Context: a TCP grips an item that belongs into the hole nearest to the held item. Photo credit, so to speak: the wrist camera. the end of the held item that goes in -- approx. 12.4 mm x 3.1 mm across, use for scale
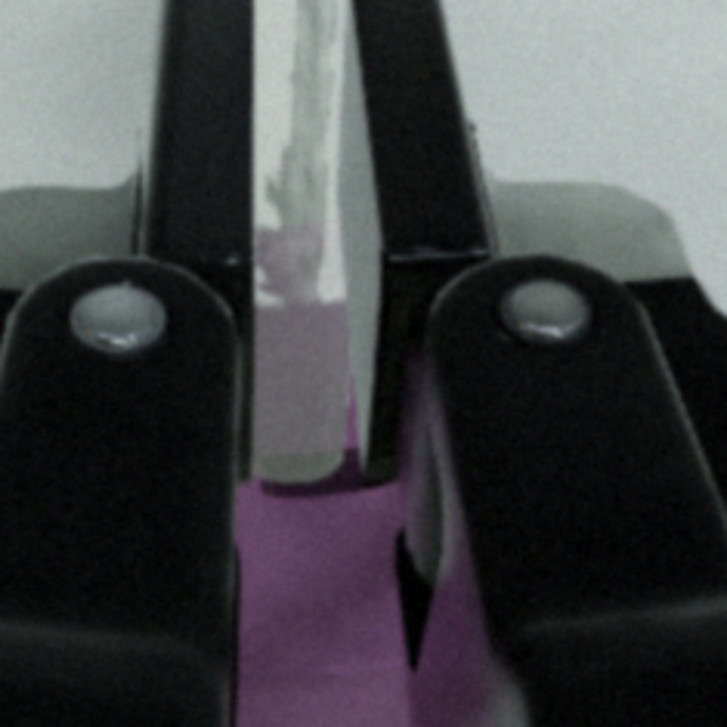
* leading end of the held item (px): (281, 475)
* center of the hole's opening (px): (332, 472)
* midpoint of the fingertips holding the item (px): (297, 53)
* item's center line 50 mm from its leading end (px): (298, 139)
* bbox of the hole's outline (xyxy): [260, 442, 404, 497]
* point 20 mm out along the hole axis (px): (294, 361)
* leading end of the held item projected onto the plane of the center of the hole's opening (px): (282, 478)
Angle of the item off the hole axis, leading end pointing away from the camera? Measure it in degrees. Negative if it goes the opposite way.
4
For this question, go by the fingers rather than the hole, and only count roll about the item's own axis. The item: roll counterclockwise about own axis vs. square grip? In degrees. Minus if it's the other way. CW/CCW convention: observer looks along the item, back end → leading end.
-8
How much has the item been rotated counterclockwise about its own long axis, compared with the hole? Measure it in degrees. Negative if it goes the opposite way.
-7
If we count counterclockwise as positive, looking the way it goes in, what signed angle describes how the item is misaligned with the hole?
-7°
